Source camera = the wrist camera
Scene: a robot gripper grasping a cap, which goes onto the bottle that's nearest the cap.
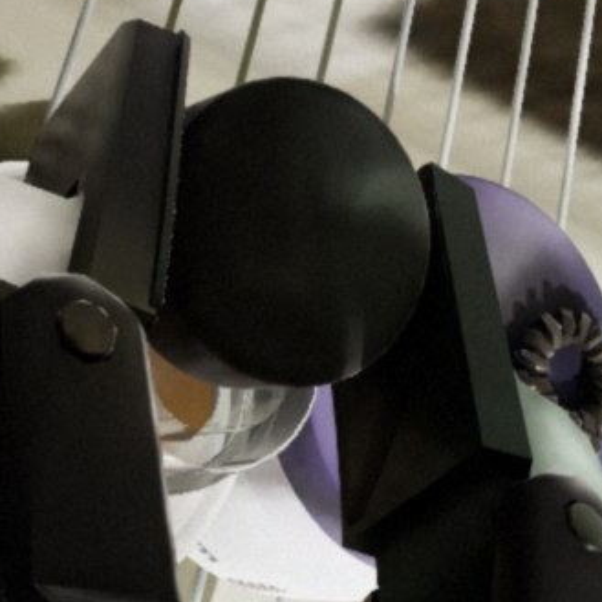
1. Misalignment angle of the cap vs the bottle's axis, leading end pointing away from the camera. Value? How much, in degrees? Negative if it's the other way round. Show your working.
Leading end at (246, 240)
10 mm back along its center line: (292, 230)
If it were straight, that would be at (297, 225)
The difference has a component of 5.4 px toward the camera
At about 8.66 px/mm, that's 5.4 / 8.66 = 0.6 mm
Its tail end leans asin(0.6 / 10) = 3° that way, so its leading end points away from the camera
Answer: 3
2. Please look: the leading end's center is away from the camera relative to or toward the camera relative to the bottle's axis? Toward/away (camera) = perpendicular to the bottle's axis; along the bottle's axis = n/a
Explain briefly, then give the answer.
Leading end at (246, 240), bottle at (230, 356)
Gap along the axis ≈ 9.8 mm
Pushed straight on, it lands at (202, 252)
Its miss has a component of 7.4 px toward the camera
Scale that way ≈ 8.07 px/mm
Offset = 7.4 / 8.07 = 0.9 mm
Answer: toward
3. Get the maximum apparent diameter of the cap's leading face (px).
293
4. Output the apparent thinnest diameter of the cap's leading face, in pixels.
259
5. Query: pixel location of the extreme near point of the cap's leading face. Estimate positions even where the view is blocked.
(110, 265)
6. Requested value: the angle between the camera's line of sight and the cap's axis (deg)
27
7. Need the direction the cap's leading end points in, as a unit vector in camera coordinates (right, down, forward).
[-0.50, 0.19, 0.85]
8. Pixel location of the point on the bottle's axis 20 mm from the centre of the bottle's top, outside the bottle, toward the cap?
(331, 342)
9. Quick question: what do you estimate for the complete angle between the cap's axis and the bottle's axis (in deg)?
4
